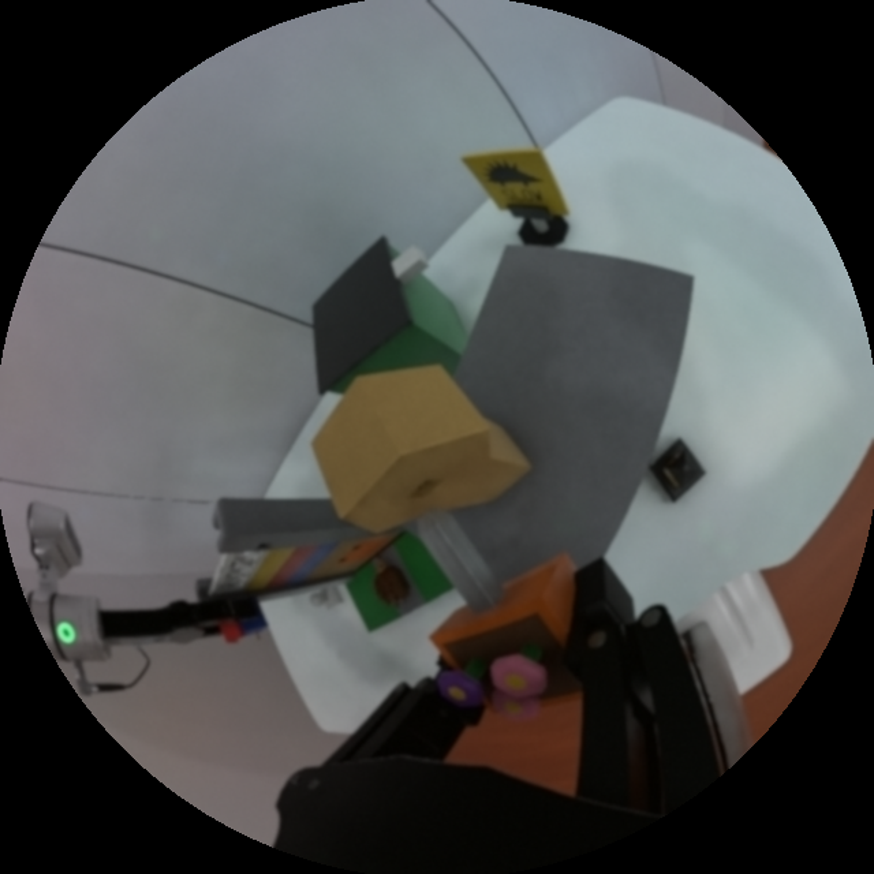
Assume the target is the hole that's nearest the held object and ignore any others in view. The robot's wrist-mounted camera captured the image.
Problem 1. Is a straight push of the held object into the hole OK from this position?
No. Swing the held object's rear end 3° left and 11° towards the camera, pivoting on its leading end. Turn it 6° clockwise, as seen from its rear end. Move the held object 0.29 cm right and 0.60 cm away from the camera. Then push it straight in.
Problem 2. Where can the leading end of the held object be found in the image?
(426, 512)
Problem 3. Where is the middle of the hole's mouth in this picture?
(425, 488)
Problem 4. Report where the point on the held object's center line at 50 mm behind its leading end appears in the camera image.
(536, 663)
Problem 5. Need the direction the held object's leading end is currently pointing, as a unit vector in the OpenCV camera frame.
[-0.56, -0.78, 0.27]
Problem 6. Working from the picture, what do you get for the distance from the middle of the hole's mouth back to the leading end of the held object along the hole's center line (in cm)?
0.77 cm
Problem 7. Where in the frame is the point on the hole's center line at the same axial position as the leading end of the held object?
(439, 512)
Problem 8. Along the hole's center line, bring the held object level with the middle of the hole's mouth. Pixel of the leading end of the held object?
(411, 487)
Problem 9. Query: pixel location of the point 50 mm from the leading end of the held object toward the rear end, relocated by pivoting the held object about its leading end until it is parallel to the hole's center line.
(535, 683)
